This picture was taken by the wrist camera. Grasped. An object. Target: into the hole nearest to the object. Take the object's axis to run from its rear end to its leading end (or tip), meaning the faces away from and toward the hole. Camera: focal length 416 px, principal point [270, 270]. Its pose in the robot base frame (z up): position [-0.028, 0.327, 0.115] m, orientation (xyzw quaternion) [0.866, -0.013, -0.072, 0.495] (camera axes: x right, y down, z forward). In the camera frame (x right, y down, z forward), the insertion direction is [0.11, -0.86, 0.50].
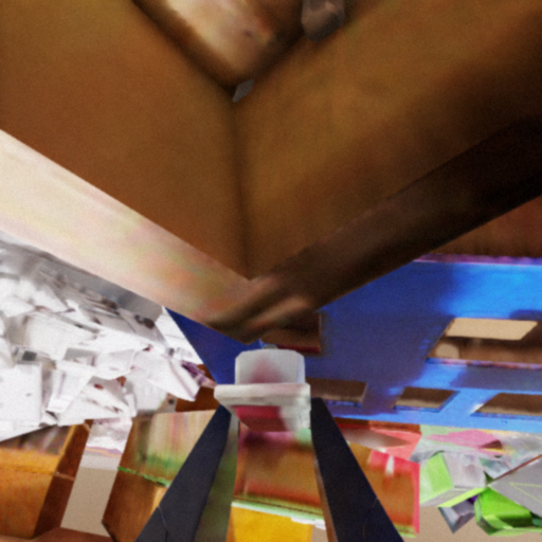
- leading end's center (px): [271, 352]
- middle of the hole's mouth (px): [287, 332]
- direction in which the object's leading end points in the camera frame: [-0.01, -0.88, 0.47]
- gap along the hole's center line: 5.6 mm
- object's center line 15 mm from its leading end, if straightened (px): [266, 400]
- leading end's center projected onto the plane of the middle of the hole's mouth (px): [273, 336]

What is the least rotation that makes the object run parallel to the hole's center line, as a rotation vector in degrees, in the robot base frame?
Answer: [-3, -7, 0]

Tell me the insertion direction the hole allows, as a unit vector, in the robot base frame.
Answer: [0.00, 0.00, -1.00]

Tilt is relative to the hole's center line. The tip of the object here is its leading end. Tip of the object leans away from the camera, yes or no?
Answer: No

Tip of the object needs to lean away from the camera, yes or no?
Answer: Yes

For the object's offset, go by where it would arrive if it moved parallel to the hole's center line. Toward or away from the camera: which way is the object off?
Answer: Away from the camera

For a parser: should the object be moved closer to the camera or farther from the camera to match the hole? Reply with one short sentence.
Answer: It should be moved closer to the camera.

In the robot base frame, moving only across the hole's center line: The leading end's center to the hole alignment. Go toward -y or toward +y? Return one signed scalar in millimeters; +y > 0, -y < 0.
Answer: 3.8

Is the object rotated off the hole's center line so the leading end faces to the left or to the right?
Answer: left

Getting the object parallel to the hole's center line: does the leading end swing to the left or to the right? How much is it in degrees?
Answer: right, 7°
